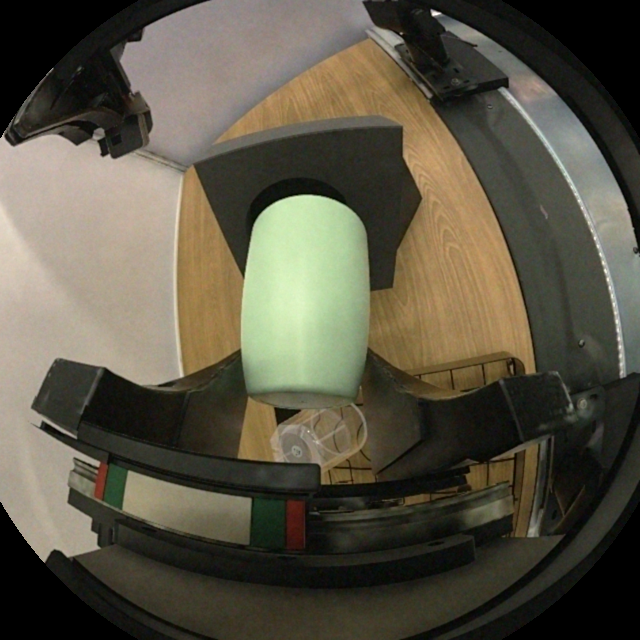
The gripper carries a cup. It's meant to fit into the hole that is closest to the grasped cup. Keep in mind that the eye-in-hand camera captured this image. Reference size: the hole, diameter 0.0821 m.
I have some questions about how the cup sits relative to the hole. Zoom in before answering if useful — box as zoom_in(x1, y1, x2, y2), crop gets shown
zoom_in(140, 190, 470, 520)
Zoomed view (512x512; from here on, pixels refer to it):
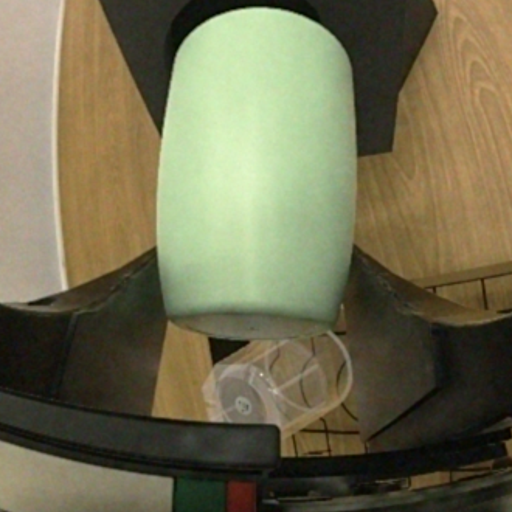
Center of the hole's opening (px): (247, 59)
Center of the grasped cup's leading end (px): (262, 81)
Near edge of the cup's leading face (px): (254, 7)
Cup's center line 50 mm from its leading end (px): (257, 178)
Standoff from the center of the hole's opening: 20.8 mm
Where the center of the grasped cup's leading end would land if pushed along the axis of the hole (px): (259, 57)
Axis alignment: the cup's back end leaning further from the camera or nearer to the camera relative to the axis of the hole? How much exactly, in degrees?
Further, 8.4°
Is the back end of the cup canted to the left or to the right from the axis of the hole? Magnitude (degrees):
Left, 6.6°
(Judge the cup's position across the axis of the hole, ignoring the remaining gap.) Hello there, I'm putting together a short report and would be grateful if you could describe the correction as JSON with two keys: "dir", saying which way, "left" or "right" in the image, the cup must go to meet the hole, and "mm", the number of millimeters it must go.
{"dir": "left", "mm": 5.7}
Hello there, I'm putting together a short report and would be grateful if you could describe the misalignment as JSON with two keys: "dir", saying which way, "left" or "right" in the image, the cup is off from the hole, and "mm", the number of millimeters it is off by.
{"dir": "right", "mm": 5.7}
